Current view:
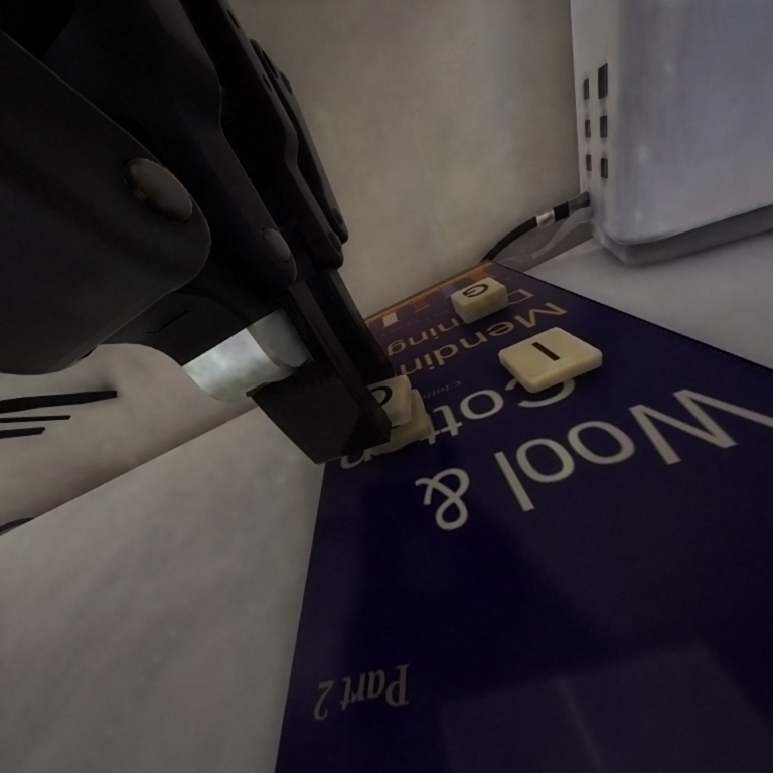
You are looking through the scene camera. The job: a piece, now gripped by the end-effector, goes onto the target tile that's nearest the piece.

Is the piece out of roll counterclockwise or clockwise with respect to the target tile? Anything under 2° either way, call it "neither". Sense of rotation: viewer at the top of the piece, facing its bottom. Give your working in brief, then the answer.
Across its bottom, its midline runs from (352, 417) to (411, 401)
Matched to the target tile, that would run from (351, 419) to (411, 398)
So it's rolled about 7° clockwise
=> clockwise
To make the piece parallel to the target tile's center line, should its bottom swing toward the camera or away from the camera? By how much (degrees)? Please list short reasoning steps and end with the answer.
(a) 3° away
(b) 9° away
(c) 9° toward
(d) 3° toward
If it were straight, the piece would be seen about 55° from end-on
It's seen about 58° from end-on
Its top leans 58 - 55 = 3° away from the camera, so its bottom points toward the camera
=> a
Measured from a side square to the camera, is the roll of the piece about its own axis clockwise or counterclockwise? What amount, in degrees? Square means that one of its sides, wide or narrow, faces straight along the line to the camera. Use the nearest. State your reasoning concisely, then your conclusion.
Across its bottom, its midline runs from (352, 417) to (411, 401)
Square to the camera, that would run from (351, 424) to (409, 395)
So it's rolled about 21° clockwise
=> 21° clockwise
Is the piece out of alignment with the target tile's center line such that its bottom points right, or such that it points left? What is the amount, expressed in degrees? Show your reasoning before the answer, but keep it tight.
Bottom at (380, 409)
10 mm back along its center line: (367, 382)
If it were straight, that would be at (365, 384)
The difference has a component of 2.9 px right
At about 3.59 px/mm, that's 2.9 / 3.59 = 0.8 mm
Its top leans asin(0.8 / 10) = 5° that way, so its bottom points left
=> 5° left
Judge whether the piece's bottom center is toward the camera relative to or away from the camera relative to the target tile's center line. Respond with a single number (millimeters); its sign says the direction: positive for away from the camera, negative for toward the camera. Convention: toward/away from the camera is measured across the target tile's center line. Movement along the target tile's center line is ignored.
-1.3
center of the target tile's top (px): (393, 415)
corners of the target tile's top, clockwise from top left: (365, 407), (416, 386), (428, 424), (365, 448)
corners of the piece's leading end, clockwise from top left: (357, 399), (411, 383), (411, 422), (345, 439)
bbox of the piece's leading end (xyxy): [345, 383, 411, 439]
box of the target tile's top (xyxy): [365, 386, 428, 448]
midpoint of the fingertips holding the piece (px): (361, 412)
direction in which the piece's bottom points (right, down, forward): [0.37, 0.80, 0.46]
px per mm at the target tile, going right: 3.2
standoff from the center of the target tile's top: 5.2 mm
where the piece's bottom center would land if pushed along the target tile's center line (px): (388, 421)
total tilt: 6°
